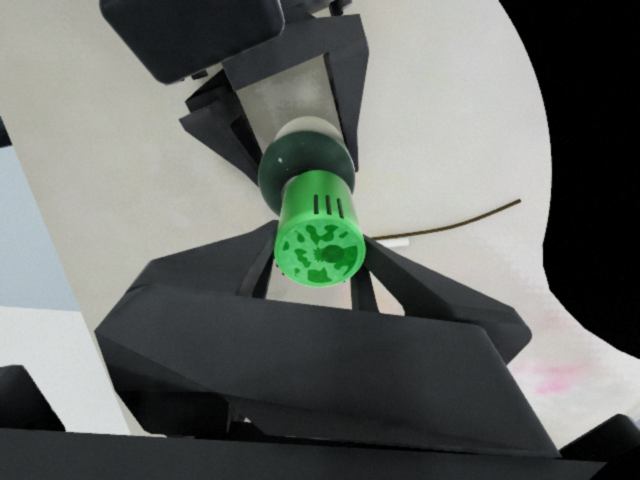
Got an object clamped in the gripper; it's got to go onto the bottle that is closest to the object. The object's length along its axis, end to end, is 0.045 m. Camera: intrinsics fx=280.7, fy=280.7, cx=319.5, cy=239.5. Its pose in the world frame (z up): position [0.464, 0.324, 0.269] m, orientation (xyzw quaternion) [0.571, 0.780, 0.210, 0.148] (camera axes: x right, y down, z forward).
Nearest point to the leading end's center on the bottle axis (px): [305, 200]
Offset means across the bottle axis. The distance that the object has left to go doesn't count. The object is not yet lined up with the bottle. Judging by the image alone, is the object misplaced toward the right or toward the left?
Toward the right
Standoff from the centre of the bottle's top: 2.6 mm
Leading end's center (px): [317, 203]
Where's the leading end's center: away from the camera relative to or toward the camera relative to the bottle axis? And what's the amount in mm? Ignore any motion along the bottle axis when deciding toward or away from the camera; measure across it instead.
Away, 1.3 mm
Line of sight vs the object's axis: 27.3°
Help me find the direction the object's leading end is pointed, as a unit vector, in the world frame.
[-0.08, -0.04, -1.00]
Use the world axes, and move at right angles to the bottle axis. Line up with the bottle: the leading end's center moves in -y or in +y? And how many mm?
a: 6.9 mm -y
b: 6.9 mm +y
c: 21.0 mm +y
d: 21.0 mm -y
a
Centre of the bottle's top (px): [305, 198]
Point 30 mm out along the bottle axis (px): [302, 223]
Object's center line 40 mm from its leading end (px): [319, 247]
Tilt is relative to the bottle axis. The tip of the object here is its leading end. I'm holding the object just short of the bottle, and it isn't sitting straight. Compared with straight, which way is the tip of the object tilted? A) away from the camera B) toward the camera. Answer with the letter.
B
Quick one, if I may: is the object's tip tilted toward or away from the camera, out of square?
Toward
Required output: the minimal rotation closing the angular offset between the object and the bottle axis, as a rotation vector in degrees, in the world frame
[3, -5, 0]
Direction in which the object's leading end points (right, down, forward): [-0.03, -0.57, 0.82]
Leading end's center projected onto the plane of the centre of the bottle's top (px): [317, 201]
